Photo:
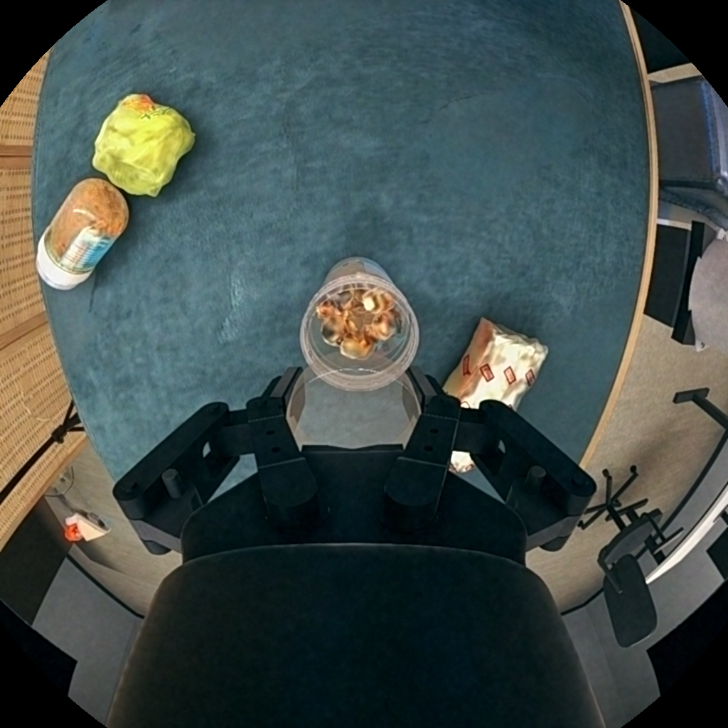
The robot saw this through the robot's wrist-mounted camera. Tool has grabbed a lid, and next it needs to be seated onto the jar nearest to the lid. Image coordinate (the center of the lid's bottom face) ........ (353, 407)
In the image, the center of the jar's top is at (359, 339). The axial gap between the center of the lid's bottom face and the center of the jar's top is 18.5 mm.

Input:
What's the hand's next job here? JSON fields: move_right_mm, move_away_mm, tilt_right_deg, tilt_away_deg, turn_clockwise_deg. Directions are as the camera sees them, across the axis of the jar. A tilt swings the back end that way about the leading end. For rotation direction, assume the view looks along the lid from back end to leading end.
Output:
{"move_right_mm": 3.5, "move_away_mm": -24.1, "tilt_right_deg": 0, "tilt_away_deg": 0, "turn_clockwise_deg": 0}
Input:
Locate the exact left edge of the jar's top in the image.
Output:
(299, 341)
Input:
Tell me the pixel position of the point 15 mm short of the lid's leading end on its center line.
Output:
(353, 428)
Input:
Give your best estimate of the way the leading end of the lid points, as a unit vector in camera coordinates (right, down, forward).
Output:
[-0.04, -0.44, 0.90]
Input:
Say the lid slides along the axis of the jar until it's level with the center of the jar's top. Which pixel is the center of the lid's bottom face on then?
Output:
(353, 386)
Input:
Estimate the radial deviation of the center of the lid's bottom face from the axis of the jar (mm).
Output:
24 mm
